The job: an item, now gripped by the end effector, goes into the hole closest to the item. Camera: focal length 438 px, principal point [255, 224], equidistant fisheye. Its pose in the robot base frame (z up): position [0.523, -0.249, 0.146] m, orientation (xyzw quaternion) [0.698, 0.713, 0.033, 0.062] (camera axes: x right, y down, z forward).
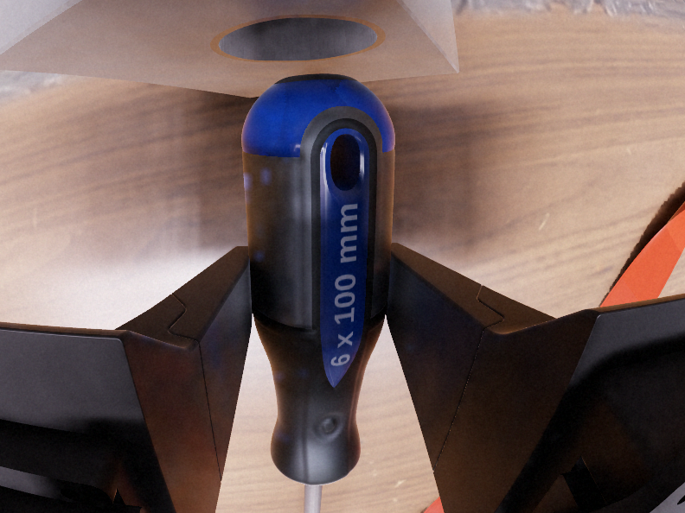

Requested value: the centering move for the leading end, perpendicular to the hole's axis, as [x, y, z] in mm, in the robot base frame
[0.3, -3.5, 0.1]
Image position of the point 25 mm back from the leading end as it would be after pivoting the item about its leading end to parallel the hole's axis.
[323, 187]
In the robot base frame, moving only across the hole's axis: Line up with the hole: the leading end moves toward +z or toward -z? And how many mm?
+z, 0.1 mm
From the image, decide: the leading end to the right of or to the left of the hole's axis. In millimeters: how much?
right, 3.4 mm
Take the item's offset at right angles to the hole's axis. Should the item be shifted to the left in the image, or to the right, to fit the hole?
It should be shifted to the left.
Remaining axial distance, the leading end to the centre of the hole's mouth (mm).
7.3 mm
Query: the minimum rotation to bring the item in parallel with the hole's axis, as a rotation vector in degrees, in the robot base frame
[1, -9, 1]
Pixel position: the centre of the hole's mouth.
[298, 42]
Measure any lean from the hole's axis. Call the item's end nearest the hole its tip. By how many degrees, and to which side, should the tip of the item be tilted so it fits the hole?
2° to the left
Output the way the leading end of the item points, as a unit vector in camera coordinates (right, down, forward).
[-0.05, -0.96, -0.29]
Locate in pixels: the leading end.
[316, 74]
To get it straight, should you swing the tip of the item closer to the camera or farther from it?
farther
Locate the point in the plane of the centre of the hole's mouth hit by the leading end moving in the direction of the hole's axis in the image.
[314, 42]
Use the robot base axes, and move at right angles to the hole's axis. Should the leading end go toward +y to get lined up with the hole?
no
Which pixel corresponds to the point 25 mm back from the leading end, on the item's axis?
[319, 185]
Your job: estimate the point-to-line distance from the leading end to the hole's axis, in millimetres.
3.5 mm
